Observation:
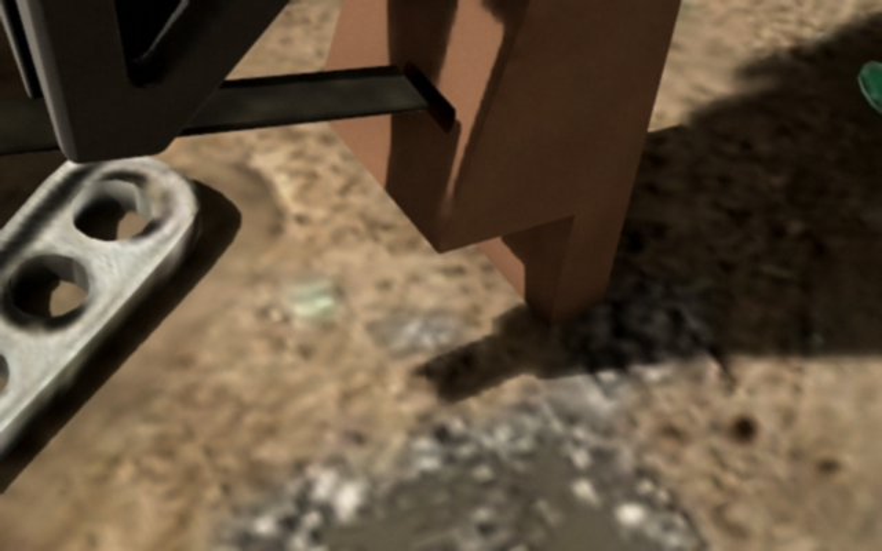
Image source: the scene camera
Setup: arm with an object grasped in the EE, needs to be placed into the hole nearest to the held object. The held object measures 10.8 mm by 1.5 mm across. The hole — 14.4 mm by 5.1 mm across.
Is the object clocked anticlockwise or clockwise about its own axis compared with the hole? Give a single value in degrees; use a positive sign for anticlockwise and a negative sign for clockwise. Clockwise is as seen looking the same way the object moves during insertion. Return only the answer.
2
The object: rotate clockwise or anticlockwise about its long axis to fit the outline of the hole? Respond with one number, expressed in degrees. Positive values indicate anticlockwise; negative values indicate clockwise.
-2
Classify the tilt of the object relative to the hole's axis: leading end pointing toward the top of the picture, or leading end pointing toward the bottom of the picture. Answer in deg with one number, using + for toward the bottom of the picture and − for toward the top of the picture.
5
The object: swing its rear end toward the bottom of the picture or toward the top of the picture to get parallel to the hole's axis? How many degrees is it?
5 deg down
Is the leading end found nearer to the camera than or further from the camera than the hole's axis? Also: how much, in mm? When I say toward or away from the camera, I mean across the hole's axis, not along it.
5.5 mm nearer
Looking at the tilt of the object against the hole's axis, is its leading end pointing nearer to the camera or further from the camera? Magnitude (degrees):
2 deg nearer
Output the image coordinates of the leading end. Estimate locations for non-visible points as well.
(411, 87)
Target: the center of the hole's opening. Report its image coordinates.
(428, 96)
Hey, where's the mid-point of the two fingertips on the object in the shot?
(95, 127)
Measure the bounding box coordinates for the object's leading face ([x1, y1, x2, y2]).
[394, 64, 429, 110]
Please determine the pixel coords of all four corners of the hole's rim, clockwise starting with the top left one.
(407, 56), (457, 111), (449, 136), (399, 81)
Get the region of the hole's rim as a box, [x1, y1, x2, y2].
[399, 56, 457, 136]
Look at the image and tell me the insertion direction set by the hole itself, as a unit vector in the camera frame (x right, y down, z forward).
[0.78, -0.24, 0.57]
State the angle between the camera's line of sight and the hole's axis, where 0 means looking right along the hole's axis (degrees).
54
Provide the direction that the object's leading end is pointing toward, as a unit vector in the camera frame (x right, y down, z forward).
[0.82, -0.14, 0.56]
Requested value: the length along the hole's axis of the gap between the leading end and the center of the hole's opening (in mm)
6.8
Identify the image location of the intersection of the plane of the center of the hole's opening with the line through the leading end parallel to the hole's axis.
(445, 79)
